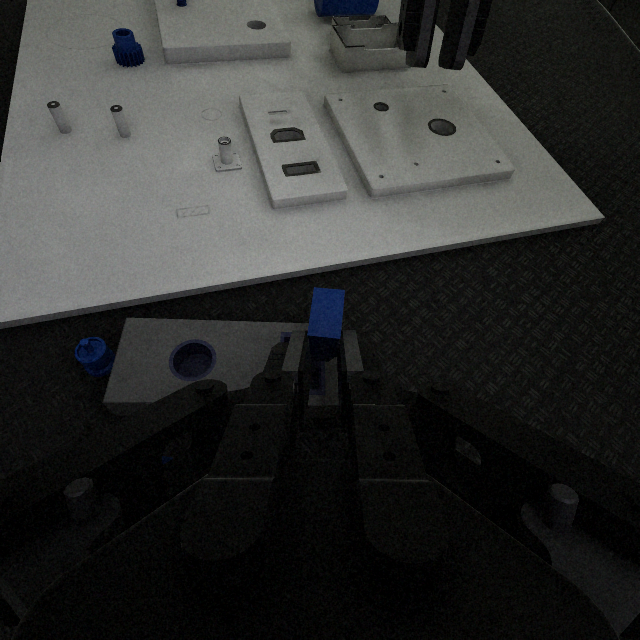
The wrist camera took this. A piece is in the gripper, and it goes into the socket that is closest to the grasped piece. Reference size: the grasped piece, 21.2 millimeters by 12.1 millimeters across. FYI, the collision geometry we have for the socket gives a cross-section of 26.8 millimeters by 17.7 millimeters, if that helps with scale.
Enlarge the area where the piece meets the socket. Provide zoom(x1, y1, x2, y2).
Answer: zoom(260, 280, 400, 420)
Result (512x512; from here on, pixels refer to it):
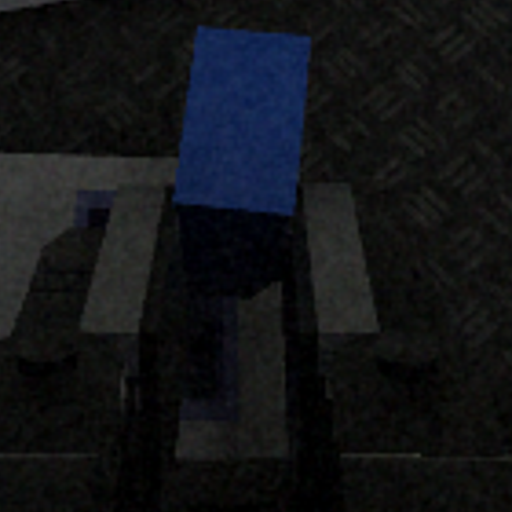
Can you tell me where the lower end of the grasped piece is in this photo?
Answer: [242, 232]
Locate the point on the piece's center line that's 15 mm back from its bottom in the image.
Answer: [242, 173]
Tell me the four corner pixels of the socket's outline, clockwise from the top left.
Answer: [89, 207], [221, 211], [224, 399], [82, 397]
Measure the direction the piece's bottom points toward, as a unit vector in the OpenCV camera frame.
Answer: [0.01, 0.48, 0.88]
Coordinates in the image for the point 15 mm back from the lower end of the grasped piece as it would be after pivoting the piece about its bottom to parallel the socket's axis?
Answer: [255, 167]
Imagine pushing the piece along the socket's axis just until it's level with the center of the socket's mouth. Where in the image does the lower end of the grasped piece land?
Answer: [227, 305]
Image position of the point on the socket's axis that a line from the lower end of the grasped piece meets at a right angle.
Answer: [162, 227]
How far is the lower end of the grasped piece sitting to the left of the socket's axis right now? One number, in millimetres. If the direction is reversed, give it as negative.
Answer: -9.3
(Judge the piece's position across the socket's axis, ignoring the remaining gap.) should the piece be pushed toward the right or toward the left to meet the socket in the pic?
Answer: toward the left
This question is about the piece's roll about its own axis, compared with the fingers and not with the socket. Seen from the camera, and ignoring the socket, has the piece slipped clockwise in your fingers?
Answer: Yes
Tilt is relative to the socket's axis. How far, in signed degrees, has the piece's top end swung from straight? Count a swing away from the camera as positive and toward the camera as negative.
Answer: -4°
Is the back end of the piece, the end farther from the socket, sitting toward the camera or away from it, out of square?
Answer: Toward the camera
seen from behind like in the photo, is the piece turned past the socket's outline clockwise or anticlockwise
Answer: clockwise
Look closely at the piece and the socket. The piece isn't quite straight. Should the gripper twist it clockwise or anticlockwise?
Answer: anticlockwise
